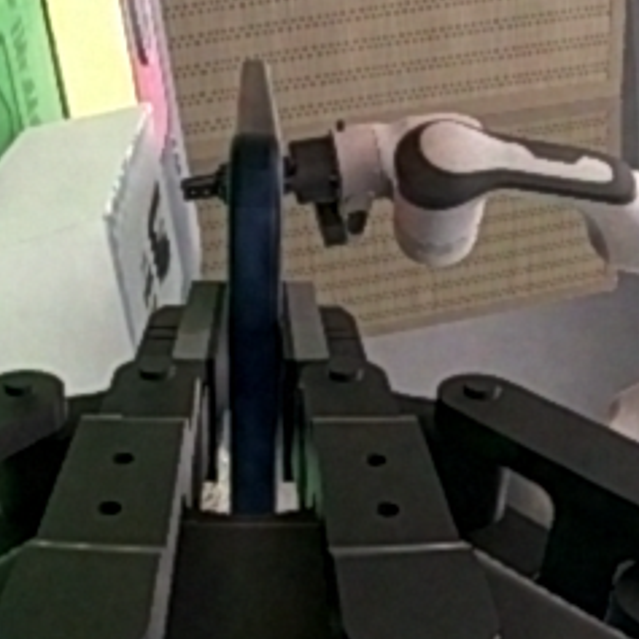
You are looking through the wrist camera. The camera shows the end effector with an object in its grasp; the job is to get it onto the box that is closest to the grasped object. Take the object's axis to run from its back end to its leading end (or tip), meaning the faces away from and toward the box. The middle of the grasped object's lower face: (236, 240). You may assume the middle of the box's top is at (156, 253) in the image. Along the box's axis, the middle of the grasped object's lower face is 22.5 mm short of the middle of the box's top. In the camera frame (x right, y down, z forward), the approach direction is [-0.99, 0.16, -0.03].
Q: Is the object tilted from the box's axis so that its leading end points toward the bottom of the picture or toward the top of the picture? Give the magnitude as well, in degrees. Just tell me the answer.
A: 9.6° up
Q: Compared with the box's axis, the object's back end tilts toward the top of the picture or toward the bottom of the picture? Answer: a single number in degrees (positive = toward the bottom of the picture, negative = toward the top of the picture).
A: 9.6
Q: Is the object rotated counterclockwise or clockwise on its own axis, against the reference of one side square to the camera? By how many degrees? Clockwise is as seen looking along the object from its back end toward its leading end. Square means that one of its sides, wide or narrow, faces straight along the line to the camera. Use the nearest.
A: 17.5° counterclockwise
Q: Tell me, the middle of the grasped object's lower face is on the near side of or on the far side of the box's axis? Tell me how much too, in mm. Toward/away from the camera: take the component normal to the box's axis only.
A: Hard to tell from this view: somewhere between 25 mm to the near side and 1 mm to the far side. A closer look or another angle would help.
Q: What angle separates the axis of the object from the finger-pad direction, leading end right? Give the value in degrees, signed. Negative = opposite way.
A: -89.8
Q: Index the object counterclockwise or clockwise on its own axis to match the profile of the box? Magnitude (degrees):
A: 2.0° counterclockwise
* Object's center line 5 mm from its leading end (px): (255, 240)
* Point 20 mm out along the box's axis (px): (228, 242)
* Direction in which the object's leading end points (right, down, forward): [-1.00, -0.01, -0.02]
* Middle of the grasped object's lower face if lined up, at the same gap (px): (237, 240)
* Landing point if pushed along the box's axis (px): (154, 253)
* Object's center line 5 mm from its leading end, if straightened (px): (255, 237)
